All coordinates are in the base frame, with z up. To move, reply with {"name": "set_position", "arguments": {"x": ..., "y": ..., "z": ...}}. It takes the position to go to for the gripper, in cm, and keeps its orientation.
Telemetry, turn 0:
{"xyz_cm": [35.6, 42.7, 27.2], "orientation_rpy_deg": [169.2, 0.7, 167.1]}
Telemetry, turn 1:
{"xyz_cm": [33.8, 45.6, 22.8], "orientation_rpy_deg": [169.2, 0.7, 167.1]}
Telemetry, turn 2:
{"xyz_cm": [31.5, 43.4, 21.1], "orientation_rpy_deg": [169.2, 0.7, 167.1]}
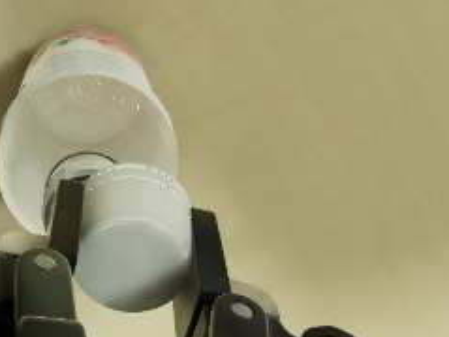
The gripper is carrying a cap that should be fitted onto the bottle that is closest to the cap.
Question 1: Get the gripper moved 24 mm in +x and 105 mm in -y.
{"name": "set_position", "arguments": {"x": 33.9, "y": 32.9, "z": 21.1}}

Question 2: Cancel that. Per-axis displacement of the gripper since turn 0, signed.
[-4.1, 0.7, -6.1]
